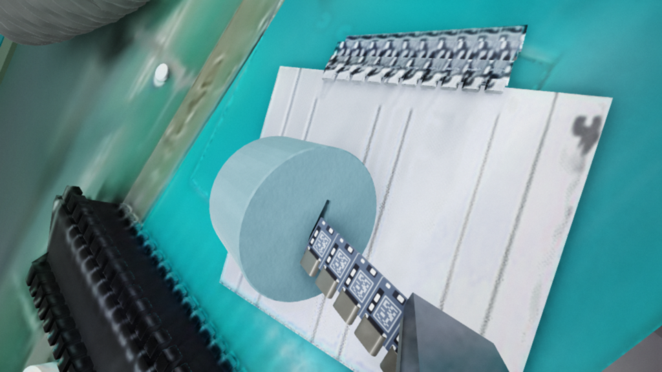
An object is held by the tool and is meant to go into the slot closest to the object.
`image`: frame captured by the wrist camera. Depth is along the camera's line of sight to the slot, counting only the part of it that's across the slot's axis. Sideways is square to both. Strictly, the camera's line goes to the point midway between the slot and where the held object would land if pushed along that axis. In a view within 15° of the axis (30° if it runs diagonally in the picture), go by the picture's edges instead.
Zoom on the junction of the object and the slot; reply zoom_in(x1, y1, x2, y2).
zoom_in(200, 140, 420, 360)
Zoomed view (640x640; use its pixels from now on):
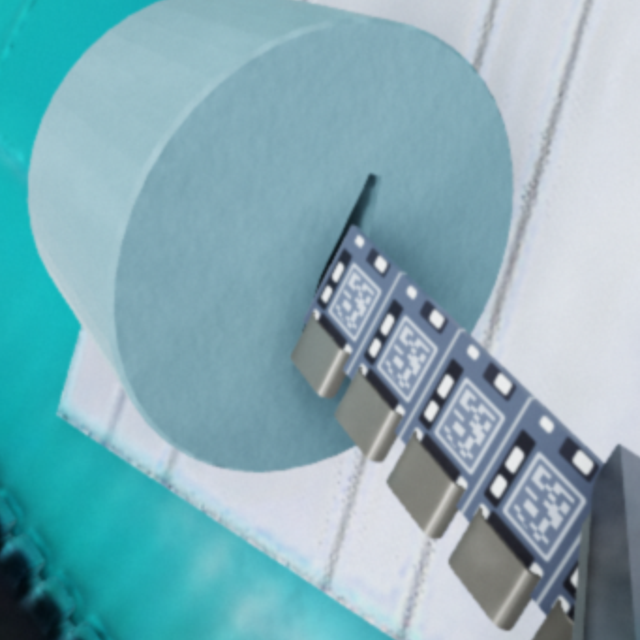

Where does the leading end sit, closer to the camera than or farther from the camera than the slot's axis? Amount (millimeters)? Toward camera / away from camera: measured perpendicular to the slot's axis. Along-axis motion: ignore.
Closer, 2 mm

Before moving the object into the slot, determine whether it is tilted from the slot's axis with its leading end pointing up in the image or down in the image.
Up

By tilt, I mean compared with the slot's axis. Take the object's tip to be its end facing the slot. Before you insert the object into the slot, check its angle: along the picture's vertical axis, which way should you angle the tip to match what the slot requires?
Down

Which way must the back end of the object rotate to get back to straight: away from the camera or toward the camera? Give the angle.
Toward the camera, 9°

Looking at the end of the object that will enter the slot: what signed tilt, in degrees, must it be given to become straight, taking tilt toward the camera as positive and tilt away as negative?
-9°

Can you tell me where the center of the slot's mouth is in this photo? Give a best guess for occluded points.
(348, 256)

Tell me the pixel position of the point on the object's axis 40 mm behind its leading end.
(542, 527)

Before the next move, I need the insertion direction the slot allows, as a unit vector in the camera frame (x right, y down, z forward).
[-0.59, -0.25, 0.77]

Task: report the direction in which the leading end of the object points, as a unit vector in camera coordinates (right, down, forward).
[-0.59, -0.44, 0.68]

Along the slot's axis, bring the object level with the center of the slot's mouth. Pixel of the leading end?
(314, 282)

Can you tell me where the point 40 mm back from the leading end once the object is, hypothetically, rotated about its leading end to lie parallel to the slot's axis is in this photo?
(551, 463)
